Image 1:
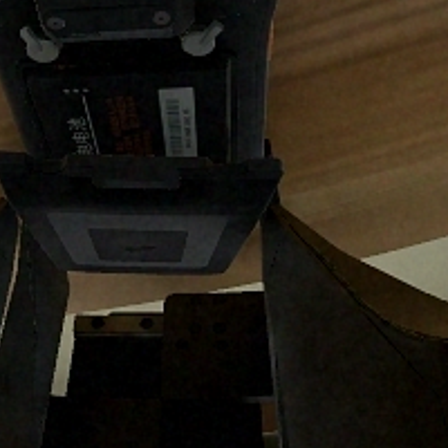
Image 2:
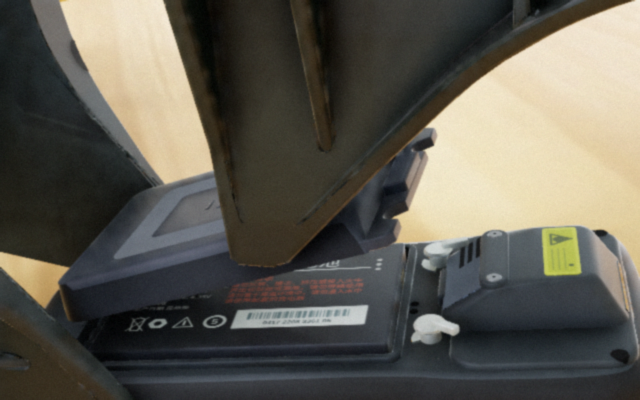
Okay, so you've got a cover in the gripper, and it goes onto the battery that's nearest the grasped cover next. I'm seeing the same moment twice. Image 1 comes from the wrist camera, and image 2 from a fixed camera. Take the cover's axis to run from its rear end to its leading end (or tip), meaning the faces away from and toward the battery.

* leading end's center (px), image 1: (139, 215)
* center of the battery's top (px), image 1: (139, 161)
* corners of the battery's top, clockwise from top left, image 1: (21, 78), (228, 70), (228, 222), (77, 225)
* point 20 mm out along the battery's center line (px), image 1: (136, 224)
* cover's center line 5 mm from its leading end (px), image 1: (139, 233)
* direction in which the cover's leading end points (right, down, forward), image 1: [0.01, -0.88, 0.48]
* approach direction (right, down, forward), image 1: [0.00, -0.74, 0.68]
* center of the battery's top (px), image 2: (253, 292)
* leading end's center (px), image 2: (248, 229)
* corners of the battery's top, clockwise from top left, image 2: (143, 254), (405, 238), (388, 340), (83, 352)
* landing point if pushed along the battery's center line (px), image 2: (260, 294)
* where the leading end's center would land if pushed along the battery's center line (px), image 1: (142, 157)

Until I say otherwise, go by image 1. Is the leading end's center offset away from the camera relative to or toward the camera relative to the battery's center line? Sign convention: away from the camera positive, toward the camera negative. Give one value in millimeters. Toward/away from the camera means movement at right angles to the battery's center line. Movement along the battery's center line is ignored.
-2

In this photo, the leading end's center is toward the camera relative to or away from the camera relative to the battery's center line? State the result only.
toward

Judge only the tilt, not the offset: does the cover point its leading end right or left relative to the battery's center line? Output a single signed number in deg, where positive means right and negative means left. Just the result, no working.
-1

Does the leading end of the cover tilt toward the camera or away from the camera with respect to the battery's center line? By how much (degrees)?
14° toward

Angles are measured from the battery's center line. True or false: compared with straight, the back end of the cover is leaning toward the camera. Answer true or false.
false

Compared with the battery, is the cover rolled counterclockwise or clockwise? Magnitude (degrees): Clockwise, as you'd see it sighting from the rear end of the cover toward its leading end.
6° clockwise
